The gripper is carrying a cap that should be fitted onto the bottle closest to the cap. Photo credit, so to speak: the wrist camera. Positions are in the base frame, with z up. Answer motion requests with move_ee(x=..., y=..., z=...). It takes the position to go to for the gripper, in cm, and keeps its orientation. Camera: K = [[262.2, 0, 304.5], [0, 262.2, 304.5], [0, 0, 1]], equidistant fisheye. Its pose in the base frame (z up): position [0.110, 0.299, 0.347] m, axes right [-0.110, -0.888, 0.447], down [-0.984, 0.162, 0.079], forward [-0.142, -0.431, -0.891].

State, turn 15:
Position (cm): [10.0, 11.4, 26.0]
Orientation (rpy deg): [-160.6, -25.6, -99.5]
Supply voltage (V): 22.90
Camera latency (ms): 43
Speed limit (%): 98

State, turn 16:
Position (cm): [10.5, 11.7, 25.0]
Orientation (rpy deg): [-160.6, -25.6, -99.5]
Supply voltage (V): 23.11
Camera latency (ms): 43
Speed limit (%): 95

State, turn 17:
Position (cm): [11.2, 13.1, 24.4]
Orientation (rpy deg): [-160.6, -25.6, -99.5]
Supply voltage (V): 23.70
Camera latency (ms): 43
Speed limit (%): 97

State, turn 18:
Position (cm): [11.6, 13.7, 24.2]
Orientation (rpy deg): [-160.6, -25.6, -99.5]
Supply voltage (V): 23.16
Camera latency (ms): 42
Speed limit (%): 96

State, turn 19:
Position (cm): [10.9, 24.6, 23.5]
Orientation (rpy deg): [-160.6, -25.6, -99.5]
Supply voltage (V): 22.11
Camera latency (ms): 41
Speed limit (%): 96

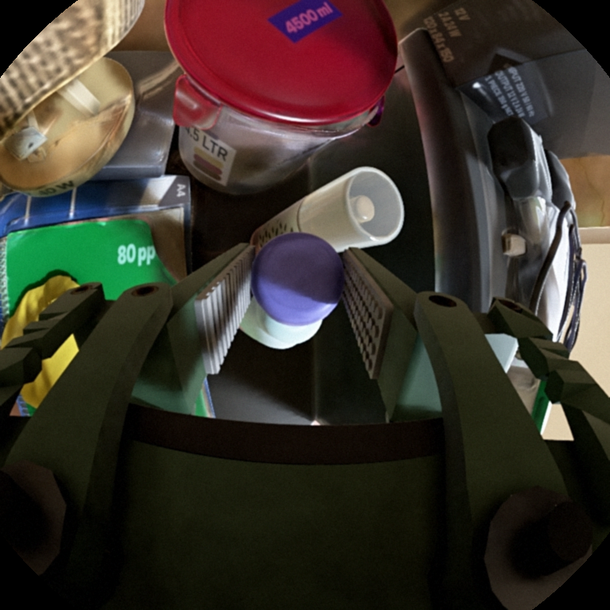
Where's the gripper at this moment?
[10.9, 24.6, 23.5]

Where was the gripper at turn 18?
[11.6, 13.7, 24.2]

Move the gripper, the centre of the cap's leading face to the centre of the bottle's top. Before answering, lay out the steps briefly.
Now at [10.9, 24.6, 23.5]
Move by [-1.7, -0.6, -2.1]
x: 10.9 - 1.7 = 9.2
y: 24.6 - 0.6 = 24.0
z: 23.5 - 2.1 = 21.4
Answer: move_ee(x=9.2, y=24.0, z=21.4)

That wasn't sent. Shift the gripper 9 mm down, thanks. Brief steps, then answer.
Now at [10.9, 24.6, 23.5]
Move by [0.0, 0.0, -0.9]
x: 10.9 + 0.0 = 10.9
y: 24.6 + 0.0 = 24.6
z: 23.5 - 0.9 = 22.6
Answer: move_ee(x=10.9, y=24.6, z=22.6)
